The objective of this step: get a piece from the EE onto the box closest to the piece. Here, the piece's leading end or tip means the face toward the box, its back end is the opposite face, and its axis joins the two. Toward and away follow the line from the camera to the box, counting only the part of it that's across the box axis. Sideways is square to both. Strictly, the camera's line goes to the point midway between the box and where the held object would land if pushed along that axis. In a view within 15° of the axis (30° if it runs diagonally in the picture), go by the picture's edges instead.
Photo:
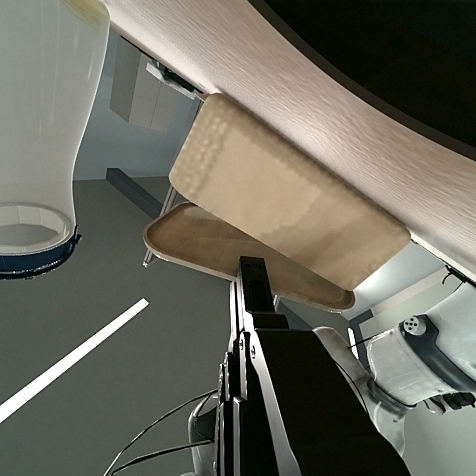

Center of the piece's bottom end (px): [253, 241]
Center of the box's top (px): [270, 217]
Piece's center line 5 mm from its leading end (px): [252, 245]
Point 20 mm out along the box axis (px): [259, 231]
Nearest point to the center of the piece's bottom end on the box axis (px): [254, 237]
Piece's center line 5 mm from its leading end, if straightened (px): [251, 244]
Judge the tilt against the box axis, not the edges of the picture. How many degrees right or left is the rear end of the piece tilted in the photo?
15° right.
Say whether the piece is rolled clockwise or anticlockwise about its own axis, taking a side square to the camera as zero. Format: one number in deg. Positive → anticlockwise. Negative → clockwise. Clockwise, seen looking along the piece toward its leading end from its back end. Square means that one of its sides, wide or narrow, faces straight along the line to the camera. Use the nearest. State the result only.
-8
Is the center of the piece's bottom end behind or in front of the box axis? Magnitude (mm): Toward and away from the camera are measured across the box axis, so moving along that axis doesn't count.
Unclear from this view: probably between 19.0 mm in front and 5.0 mm in front. A closer look or another angle would help.
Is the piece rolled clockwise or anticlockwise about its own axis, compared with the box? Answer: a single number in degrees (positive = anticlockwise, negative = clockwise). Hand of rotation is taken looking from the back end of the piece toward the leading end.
3
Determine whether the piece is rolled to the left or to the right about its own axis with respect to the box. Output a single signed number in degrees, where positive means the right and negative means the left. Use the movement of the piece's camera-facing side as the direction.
-3
